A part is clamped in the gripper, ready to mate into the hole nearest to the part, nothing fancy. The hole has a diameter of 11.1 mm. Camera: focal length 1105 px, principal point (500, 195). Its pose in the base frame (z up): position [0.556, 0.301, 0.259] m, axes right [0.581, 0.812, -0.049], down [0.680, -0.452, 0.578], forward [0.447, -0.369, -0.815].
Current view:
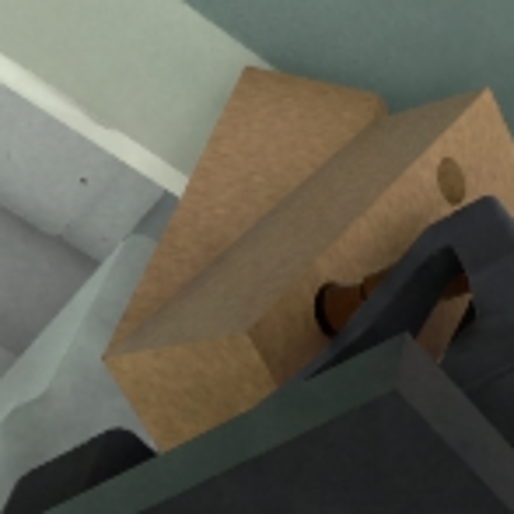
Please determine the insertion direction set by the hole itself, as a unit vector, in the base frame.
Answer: [-0.13, -0.96, -0.27]
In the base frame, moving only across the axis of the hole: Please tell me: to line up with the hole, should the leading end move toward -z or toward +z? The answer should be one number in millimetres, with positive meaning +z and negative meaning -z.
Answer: -1.3
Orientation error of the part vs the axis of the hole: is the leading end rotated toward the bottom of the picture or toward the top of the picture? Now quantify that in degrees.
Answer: Down, 7°
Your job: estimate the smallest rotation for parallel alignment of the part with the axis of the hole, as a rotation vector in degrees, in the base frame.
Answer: [4, 1, -6]
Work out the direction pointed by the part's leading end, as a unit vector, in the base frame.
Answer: [-0.02, -0.98, -0.20]
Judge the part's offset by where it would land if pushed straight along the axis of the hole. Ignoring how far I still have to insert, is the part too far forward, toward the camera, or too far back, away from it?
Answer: It's too far forward.
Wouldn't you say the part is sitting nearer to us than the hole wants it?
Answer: Yes
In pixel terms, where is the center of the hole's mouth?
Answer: (334, 310)
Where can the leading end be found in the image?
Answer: (340, 310)
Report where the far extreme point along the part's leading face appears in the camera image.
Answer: (357, 307)
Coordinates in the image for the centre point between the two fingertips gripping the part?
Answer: (492, 237)
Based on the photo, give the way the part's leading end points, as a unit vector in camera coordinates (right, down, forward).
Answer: [-0.80, 0.31, 0.51]
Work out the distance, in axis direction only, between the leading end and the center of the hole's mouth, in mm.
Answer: 2.7 mm
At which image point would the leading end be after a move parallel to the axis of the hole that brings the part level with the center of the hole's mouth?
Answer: (329, 312)
